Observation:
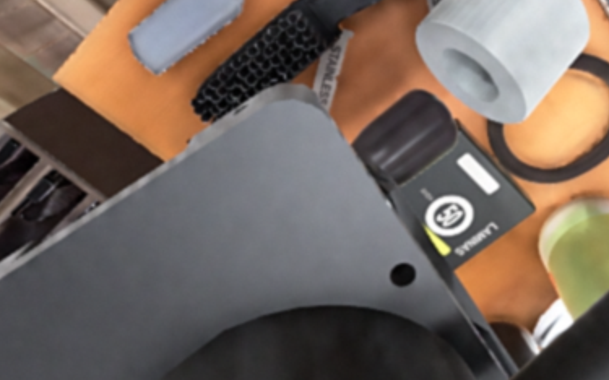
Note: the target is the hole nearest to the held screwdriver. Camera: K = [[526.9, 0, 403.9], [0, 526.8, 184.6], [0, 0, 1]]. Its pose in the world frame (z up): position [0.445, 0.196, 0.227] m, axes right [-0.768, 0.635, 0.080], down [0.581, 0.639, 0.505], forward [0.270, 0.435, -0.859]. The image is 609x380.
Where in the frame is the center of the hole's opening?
[469, 76]

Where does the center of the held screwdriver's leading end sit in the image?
[441, 111]

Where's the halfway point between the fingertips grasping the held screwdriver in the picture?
[300, 210]

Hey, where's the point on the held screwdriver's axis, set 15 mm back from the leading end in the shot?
[409, 137]

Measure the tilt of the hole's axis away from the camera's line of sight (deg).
67

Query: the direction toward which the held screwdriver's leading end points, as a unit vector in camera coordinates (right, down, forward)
[0.76, -0.61, 0.21]

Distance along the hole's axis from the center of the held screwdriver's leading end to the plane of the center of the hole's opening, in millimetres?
17 mm

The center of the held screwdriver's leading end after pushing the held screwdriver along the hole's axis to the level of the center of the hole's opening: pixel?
[471, 77]

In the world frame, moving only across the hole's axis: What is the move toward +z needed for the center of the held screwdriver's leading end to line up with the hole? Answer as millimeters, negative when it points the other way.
-1

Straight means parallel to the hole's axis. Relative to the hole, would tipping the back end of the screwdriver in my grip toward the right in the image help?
Yes

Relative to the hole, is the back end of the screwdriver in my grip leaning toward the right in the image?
No

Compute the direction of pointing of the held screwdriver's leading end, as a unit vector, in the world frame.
[-0.89, 0.18, -0.43]

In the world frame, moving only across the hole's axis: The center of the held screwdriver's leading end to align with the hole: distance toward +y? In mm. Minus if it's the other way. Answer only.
-1

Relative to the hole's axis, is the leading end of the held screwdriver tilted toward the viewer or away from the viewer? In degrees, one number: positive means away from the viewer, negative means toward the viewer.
2

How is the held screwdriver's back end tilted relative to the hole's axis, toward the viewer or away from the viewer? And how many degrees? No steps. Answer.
2° toward

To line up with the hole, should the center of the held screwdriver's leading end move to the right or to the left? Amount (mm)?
1 mm left

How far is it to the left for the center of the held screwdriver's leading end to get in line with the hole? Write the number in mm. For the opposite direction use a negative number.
1

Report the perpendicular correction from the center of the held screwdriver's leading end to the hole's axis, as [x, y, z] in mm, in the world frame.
[0.3, -0.6, -0.6]

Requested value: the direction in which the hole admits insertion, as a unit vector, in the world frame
[-0.88, 0.00, -0.48]

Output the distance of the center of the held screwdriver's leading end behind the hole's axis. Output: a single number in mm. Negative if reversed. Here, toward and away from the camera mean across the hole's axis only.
0
